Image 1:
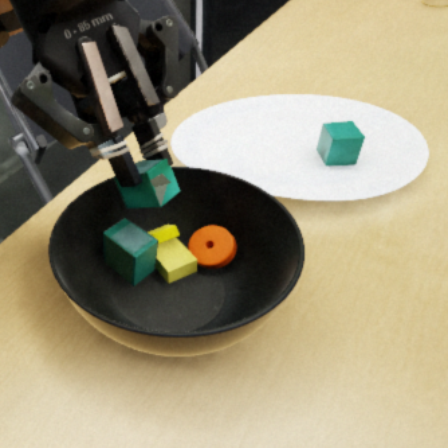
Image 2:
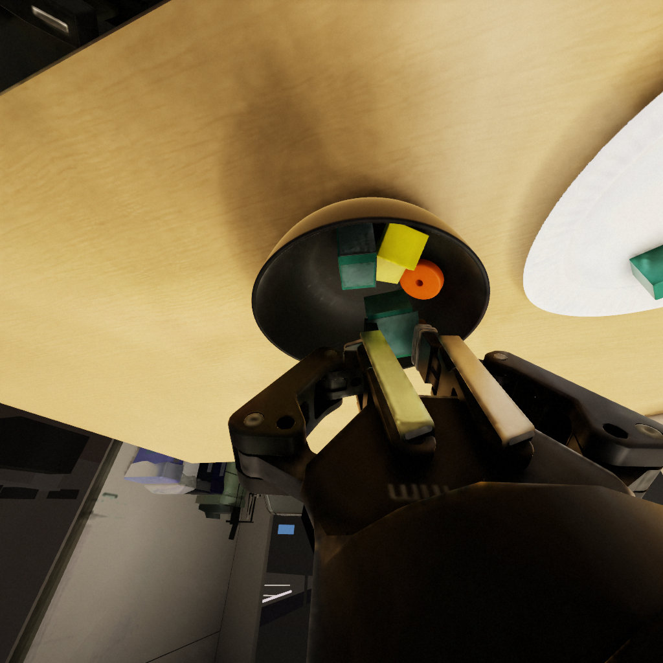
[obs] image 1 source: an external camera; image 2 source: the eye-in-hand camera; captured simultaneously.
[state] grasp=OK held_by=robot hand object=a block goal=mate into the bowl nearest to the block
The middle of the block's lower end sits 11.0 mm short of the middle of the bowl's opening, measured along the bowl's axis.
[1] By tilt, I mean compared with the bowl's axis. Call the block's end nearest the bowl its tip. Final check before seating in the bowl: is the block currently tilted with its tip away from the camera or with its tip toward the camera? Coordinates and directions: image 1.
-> It is tilted with its tip 18° toward the camera.
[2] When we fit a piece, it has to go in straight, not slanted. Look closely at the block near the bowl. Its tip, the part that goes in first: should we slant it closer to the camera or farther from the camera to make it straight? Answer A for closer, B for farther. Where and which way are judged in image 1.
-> B
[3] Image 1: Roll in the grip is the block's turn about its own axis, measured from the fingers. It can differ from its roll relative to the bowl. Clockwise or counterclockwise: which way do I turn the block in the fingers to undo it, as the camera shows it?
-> clockwise
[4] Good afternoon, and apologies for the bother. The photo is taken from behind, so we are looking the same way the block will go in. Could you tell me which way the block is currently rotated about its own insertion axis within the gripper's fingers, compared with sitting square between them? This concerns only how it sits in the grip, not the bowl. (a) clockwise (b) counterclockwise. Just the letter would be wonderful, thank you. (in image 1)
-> b
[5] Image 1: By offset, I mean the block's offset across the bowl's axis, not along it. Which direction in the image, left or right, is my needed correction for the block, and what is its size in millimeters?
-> Right, 4.2 mm
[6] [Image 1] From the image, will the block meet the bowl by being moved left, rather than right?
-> No
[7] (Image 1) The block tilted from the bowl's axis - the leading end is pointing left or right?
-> right
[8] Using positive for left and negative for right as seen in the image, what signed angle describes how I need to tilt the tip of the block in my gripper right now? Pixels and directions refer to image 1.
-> 16°
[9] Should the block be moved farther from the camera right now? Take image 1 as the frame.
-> No
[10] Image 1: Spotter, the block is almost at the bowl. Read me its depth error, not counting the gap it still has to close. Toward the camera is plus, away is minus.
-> -23.3 mm
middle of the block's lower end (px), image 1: (153, 200)
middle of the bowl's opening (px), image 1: (161, 231)
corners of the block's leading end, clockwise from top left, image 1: (126, 209), (146, 193), (182, 191), (161, 208)
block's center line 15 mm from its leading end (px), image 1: (146, 183)
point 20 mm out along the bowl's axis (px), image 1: (160, 210)
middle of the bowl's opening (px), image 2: (365, 321)
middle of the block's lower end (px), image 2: (387, 315)
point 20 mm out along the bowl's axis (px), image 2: (367, 342)
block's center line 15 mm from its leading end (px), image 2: (390, 326)
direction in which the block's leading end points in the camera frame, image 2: [0.05, -0.49, 0.87]
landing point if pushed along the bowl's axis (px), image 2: (385, 303)
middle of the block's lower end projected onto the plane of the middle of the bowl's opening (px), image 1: (154, 211)
